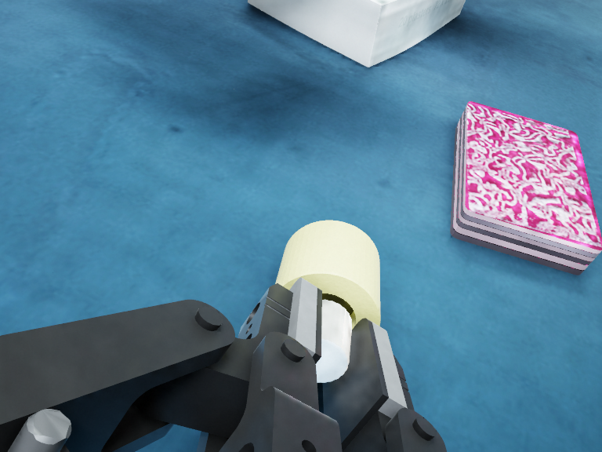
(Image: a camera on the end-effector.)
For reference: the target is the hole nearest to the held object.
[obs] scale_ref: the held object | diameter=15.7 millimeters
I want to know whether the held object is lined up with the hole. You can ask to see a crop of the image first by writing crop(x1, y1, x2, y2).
crop(240, 250, 390, 400)
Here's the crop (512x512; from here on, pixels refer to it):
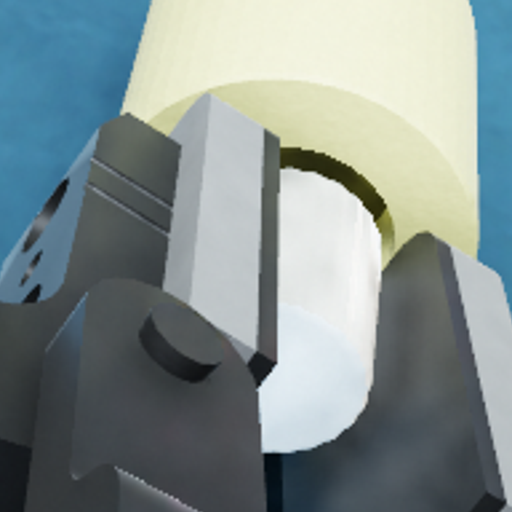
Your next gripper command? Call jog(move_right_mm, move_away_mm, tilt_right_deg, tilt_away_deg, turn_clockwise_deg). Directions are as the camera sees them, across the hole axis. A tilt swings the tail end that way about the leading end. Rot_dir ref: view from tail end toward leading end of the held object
jog(-0.2, 2.7, 1, 0, 0)
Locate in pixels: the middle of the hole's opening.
(285, 235)
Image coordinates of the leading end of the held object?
(286, 243)
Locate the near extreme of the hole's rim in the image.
(296, 147)
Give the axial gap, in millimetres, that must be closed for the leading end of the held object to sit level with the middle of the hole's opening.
4.2 mm
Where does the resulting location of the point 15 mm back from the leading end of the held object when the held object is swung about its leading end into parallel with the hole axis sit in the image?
(270, 368)
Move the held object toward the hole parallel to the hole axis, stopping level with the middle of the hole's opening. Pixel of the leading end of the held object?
(290, 211)
